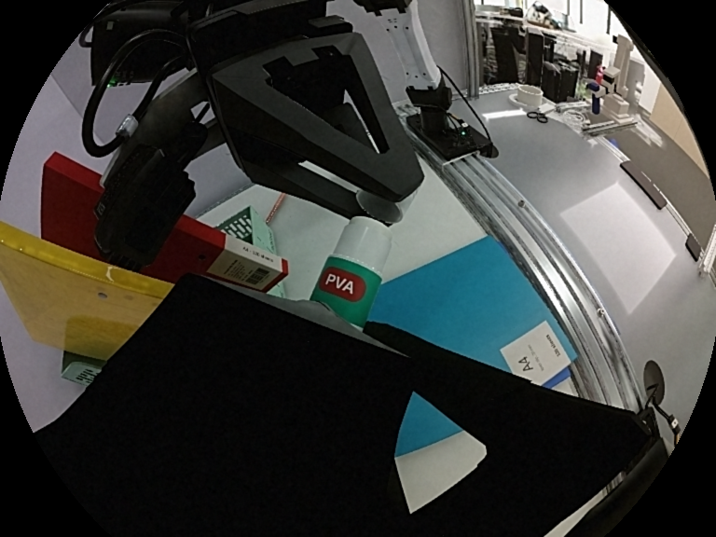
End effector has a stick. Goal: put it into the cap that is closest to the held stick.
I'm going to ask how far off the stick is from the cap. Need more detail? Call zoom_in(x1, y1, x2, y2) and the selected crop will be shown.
zoom_in(250, 150, 450, 350)
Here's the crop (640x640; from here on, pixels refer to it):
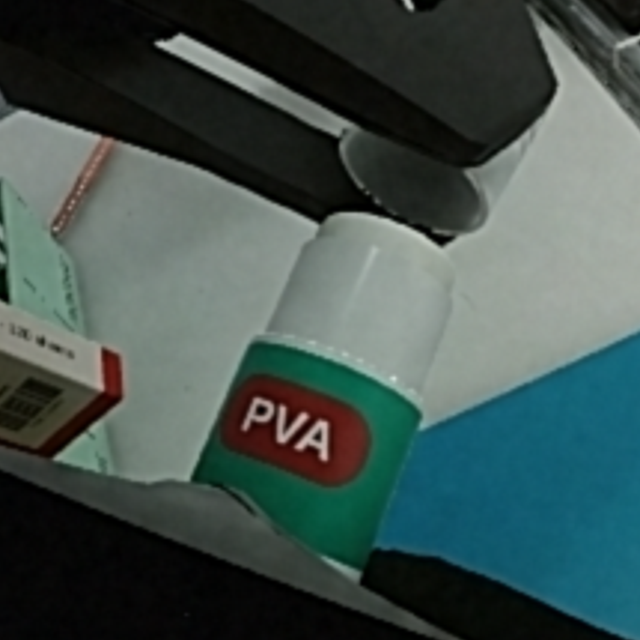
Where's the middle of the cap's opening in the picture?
(411, 180)
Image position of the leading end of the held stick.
(389, 247)
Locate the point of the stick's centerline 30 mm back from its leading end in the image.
(282, 509)
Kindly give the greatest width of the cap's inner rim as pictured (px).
153 px
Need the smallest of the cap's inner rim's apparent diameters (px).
77 px
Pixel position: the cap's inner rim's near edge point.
(433, 144)
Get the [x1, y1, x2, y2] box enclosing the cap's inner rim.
[345, 125, 481, 230]
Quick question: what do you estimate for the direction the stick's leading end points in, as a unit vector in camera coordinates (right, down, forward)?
[0.37, -0.90, 0.22]
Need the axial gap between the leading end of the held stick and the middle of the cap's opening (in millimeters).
10.0 mm
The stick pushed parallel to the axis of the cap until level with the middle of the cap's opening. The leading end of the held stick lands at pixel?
(431, 181)
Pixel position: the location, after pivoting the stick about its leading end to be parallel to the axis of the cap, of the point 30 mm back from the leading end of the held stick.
(241, 487)
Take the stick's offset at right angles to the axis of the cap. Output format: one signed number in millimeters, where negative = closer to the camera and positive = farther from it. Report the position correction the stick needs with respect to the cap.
2.3
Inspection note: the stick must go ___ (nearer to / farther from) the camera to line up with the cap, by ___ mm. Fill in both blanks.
Farther from, 2.3 mm
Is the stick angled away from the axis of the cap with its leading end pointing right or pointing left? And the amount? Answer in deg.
left, 9°
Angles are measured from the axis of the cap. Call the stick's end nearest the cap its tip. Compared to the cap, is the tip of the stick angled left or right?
Left.
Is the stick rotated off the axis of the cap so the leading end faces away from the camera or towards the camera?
towards
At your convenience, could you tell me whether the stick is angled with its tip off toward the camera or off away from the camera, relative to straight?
Toward
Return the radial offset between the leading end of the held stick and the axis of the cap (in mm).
3.0 mm
